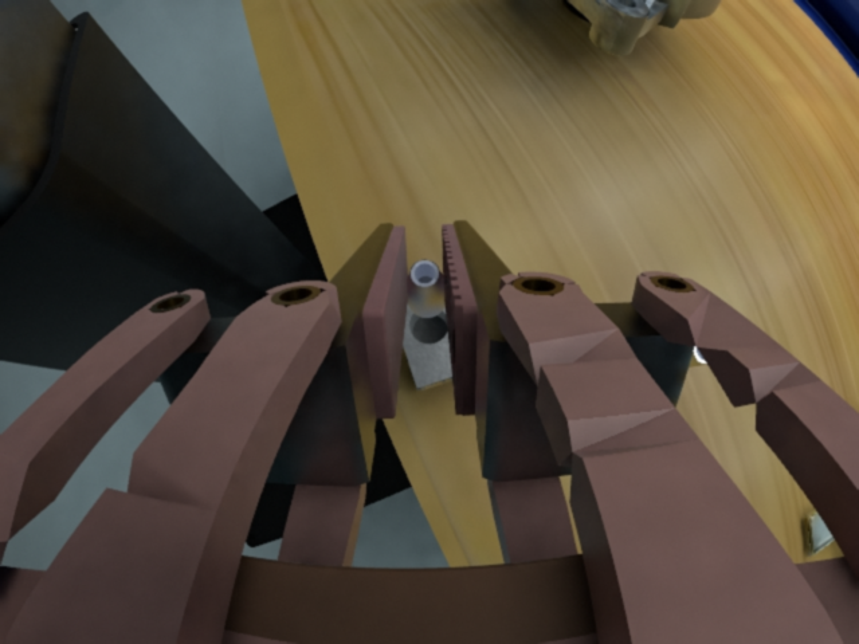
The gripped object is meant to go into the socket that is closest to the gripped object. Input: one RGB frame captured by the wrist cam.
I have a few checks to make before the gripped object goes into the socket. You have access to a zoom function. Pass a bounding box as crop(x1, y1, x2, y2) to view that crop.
crop(370, 240, 510, 380)
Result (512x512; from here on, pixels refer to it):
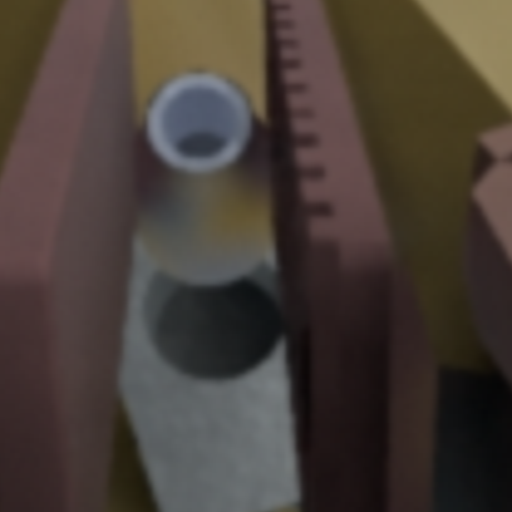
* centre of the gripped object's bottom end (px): [207, 216]
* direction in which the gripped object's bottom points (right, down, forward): [0.02, 0.19, 0.98]
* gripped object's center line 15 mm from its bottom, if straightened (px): [199, 165]
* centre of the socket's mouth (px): [215, 309]
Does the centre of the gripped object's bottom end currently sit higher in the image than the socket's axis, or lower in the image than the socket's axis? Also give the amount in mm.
3.9 mm higher
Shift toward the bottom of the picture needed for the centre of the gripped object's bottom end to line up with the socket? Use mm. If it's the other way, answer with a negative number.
+3.9
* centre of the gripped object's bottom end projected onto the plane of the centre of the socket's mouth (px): [216, 269]
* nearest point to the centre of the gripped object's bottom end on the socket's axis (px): [206, 263]
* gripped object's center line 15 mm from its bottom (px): [203, 164]
